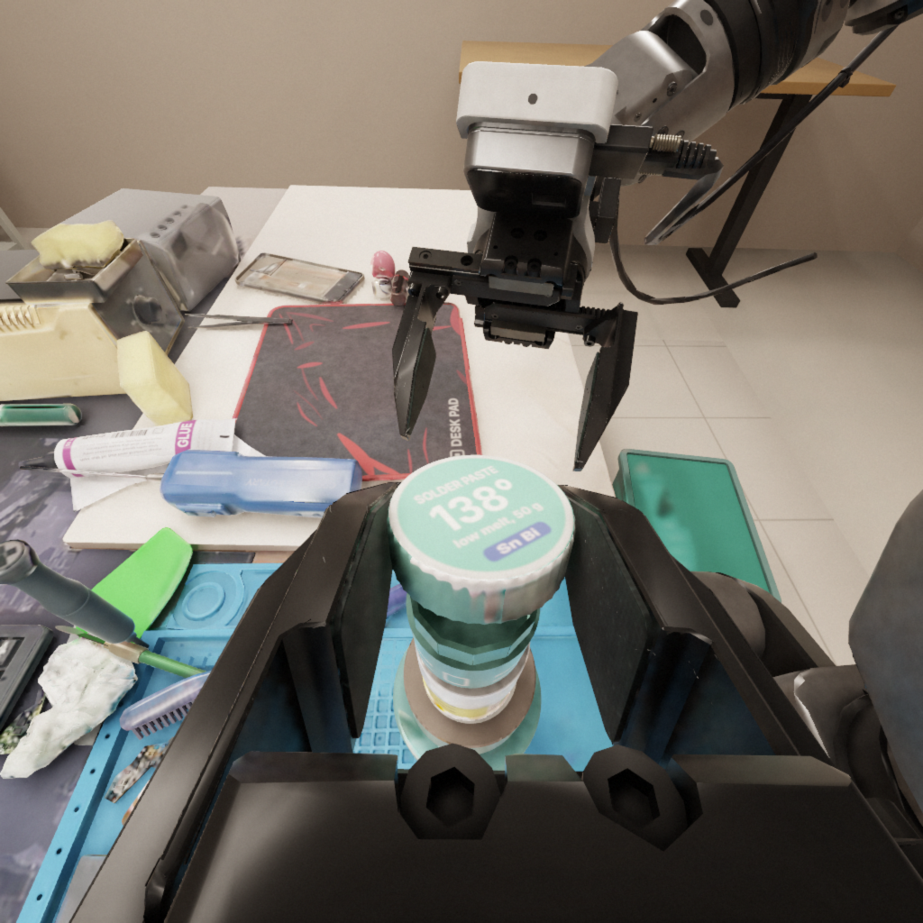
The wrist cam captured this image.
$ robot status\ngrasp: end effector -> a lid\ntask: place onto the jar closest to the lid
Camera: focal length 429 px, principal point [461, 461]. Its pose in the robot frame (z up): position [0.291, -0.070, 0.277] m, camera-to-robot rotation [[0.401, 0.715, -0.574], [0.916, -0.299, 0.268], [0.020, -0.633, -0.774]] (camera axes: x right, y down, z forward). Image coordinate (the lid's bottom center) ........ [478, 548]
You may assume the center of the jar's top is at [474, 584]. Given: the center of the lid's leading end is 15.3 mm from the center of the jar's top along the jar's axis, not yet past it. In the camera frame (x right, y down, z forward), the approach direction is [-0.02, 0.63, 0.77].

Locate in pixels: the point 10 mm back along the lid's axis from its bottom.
[480, 514]

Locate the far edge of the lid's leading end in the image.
[484, 492]

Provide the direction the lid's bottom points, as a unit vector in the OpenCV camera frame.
[-0.03, 0.81, 0.58]

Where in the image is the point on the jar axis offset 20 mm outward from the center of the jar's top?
[478, 544]

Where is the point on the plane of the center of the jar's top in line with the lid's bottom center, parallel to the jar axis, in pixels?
[475, 577]

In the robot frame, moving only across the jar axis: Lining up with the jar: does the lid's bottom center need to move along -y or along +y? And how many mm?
-y, 1 mm

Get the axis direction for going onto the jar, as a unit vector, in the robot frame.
[0.00, 0.00, -1.00]

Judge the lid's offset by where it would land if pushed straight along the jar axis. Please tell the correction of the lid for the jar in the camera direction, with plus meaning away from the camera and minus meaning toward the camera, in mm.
-2 mm

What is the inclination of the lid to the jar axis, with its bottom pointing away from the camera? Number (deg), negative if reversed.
-15

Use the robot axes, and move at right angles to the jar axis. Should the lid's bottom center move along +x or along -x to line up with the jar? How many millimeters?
+x, 1 mm

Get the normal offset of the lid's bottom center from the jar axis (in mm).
2 mm
